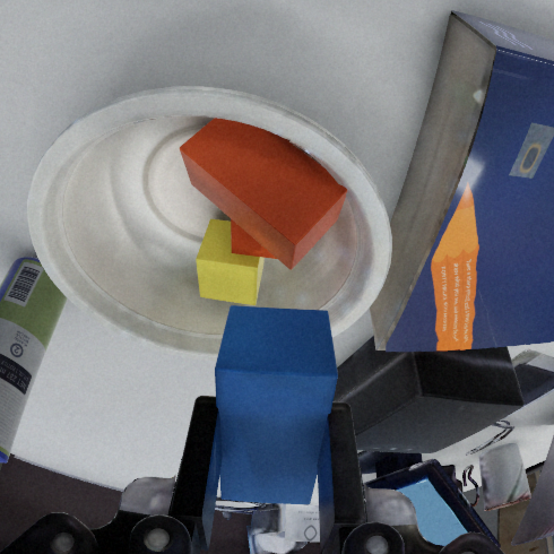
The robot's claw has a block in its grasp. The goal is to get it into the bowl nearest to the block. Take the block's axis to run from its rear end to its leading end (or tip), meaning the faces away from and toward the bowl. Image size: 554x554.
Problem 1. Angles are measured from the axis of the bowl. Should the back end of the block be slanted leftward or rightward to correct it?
It should be slanted rightward.
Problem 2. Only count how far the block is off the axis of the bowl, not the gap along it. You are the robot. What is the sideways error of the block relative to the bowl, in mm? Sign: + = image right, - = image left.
+31 mm
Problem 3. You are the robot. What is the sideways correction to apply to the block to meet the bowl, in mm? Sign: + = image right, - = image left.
-31 mm
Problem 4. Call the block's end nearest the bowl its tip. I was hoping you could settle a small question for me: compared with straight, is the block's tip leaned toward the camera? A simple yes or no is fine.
No
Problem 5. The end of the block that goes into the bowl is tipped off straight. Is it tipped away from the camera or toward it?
away
